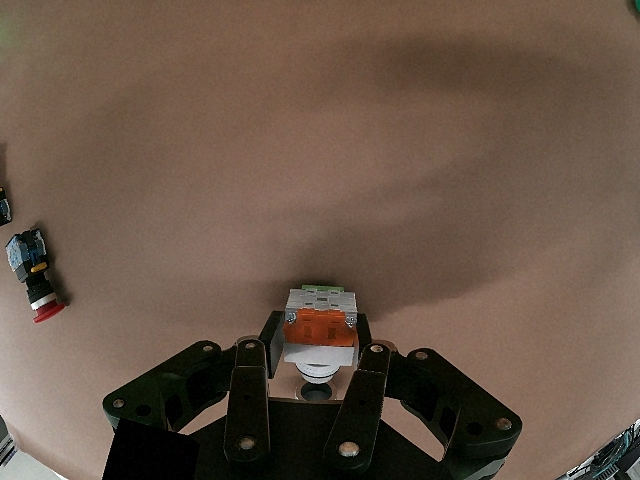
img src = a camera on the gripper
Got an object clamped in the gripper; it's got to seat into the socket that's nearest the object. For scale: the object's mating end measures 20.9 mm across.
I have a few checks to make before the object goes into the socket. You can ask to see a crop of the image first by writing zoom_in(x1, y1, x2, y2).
zoom_in(220, 250, 400, 430)
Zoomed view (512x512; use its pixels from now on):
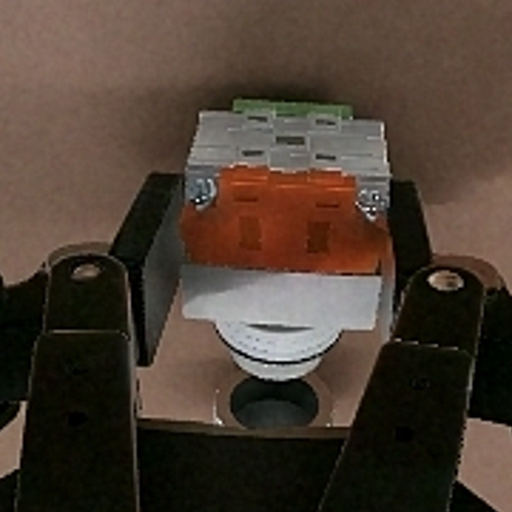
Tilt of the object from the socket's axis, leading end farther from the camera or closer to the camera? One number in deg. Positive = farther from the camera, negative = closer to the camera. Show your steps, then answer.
Leading end at [277, 345]
50 mm back along its center line: [288, 162]
If it were straight, that would be at [286, 152]
The difference has a component of 10.0 px closer to the camera
At about 2.65 px/mm, that's 10.0 / 2.65 = 3.8 mm
Its back end leans asin(3.8 / 50) = 4° that way, so its leading end points farther from the camera
Answer: 4
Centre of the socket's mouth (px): [274, 402]
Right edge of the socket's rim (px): [319, 404]
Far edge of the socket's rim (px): [275, 372]
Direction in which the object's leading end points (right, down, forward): [-0.05, 0.93, 0.36]
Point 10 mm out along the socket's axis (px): [275, 374]
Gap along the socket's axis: 21.1 mm
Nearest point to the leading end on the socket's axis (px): [277, 340]
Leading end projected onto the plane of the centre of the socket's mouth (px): [274, 408]
